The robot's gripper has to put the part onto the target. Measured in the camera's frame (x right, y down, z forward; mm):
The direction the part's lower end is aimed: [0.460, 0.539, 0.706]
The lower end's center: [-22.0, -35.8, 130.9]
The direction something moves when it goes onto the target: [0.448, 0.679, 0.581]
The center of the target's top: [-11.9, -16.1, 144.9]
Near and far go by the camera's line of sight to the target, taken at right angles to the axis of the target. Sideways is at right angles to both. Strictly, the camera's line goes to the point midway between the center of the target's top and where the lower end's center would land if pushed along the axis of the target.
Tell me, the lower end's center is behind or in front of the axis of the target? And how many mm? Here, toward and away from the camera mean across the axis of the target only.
behind, 1.4 mm
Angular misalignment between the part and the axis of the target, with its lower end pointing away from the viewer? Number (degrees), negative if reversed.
9.6
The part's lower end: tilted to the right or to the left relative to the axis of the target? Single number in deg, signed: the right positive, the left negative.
5.0
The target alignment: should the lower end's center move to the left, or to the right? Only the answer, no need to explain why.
left
